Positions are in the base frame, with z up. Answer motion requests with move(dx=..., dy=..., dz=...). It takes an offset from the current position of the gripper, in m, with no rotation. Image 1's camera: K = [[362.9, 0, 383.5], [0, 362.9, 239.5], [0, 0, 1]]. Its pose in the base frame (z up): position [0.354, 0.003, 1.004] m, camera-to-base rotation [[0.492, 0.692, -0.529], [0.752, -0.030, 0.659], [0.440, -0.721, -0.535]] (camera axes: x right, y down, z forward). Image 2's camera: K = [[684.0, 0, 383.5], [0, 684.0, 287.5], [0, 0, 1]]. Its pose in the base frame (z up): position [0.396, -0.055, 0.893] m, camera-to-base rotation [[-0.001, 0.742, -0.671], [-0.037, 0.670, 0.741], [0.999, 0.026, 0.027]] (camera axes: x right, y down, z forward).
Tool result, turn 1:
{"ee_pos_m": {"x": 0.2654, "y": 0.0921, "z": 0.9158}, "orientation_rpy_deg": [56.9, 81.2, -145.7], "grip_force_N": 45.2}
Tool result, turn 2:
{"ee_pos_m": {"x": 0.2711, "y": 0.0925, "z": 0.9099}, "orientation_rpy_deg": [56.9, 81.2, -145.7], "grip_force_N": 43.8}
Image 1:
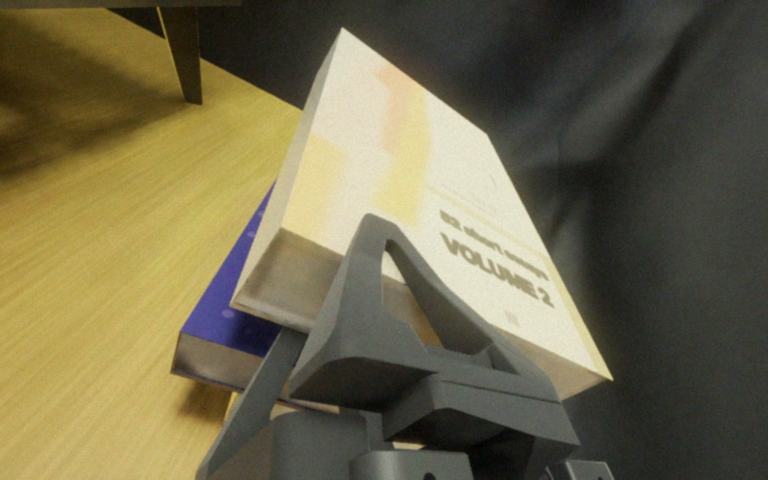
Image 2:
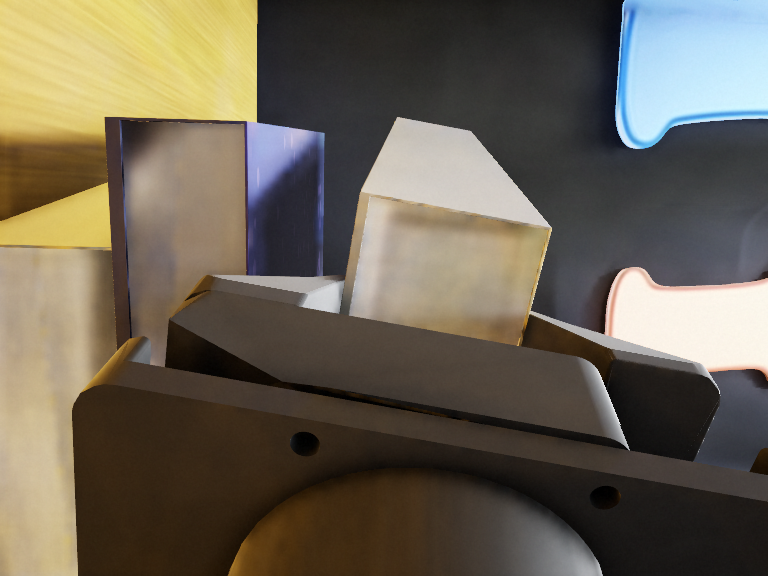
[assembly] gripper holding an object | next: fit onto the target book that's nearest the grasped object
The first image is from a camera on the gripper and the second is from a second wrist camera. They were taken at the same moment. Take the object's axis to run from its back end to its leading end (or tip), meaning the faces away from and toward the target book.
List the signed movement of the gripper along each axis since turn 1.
{"x": 0.0057, "y": 0.0004, "z": -0.0059}
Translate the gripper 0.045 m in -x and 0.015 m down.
move(dx=-0.0450, dy=0.0000, dz=-0.0150)
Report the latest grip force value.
43.8 N
